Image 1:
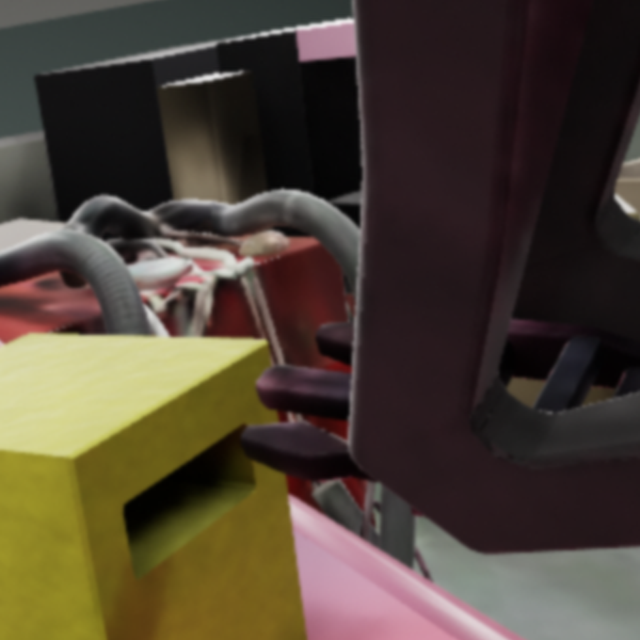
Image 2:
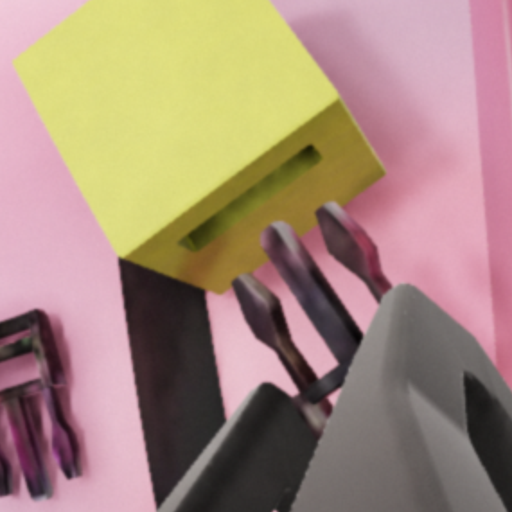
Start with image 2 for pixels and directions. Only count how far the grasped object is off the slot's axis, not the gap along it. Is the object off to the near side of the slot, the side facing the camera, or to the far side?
near
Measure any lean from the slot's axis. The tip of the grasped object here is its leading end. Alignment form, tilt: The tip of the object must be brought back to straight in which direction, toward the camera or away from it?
The tip must be brought back 4° away from the camera.
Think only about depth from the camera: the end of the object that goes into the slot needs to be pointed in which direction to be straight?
Away from the camera
